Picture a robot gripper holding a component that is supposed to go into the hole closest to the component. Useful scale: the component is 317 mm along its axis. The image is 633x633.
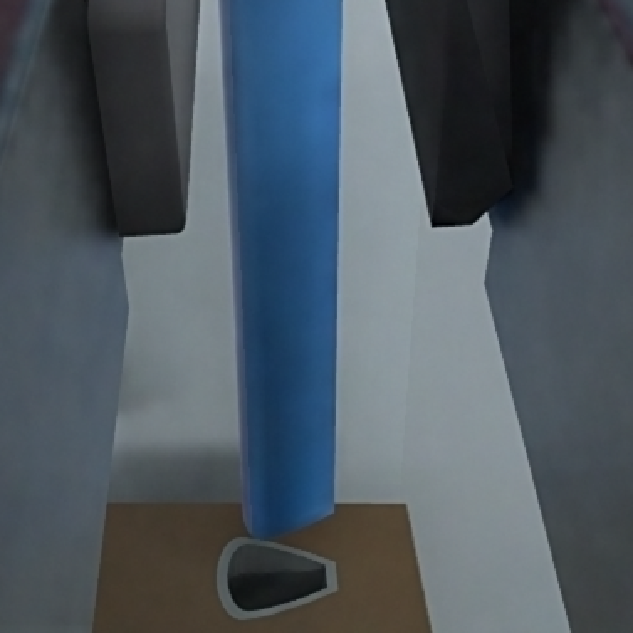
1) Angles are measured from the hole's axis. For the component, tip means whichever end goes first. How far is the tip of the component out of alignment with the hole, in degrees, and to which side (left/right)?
4 degrees, right
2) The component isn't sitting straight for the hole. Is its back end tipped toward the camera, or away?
Toward
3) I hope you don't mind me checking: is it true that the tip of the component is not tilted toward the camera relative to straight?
Yes
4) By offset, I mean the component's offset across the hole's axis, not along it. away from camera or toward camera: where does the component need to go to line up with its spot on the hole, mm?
away from camera, 4.4 mm
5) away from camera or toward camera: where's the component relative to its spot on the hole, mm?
toward camera, 4.4 mm
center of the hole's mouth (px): (277, 576)
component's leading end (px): (288, 506)
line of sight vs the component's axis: 28 degrees
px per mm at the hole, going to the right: 6.6
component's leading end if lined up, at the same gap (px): (287, 476)
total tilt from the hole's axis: 15 degrees
